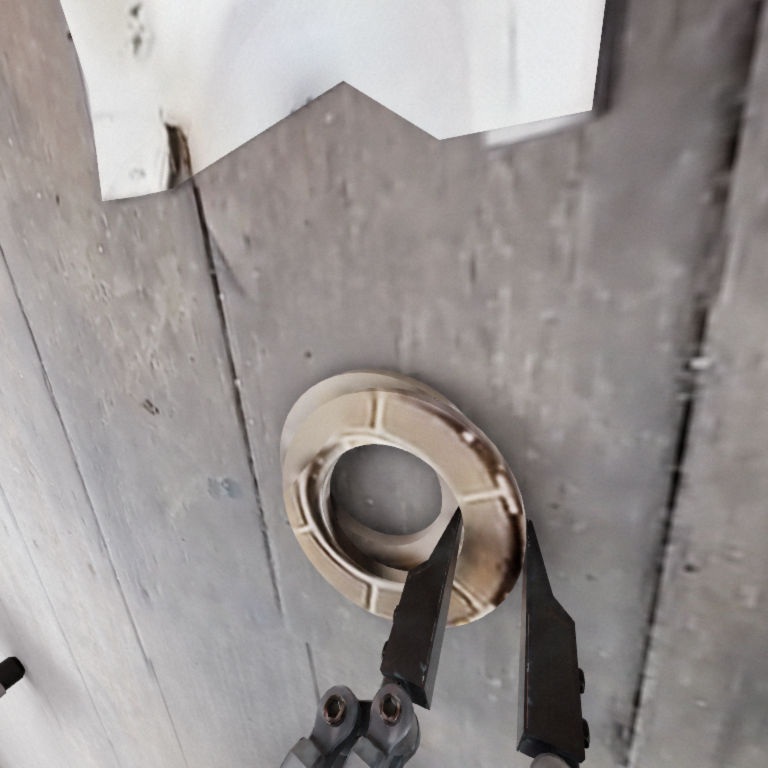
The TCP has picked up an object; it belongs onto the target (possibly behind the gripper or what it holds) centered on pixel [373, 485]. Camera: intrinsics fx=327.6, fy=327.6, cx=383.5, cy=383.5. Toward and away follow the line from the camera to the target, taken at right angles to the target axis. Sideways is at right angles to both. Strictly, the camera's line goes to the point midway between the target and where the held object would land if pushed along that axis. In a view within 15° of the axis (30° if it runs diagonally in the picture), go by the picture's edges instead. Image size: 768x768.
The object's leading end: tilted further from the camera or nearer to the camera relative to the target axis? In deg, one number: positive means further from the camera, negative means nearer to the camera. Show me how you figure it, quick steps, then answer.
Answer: Leading end at (392,506)
10 mm back along its center line: (383,520)
If it were straight, that would be at (383,521)
The difference has a component of 1.1 px nearer to the camera
At about 1.9 px/mm, that's 1.1 / 1.9 = 0.6 mm
Its back end leans asin(0.6 / 10) = 3° that way, so its leading end points further from the camera
So: 3
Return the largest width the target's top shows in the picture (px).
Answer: 239 px
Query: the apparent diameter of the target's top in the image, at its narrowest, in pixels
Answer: 184 px
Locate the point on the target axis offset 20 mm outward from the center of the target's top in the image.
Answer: (352,513)
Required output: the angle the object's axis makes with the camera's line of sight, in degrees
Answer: 39°
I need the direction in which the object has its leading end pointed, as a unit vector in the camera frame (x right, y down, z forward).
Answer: [0.38, -0.21, 0.90]
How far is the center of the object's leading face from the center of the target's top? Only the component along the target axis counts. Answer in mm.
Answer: 4.9 mm
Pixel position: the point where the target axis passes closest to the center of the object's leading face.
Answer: (369,492)
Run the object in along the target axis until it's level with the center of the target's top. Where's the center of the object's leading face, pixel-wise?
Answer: (396,500)
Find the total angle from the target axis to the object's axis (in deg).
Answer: 3°
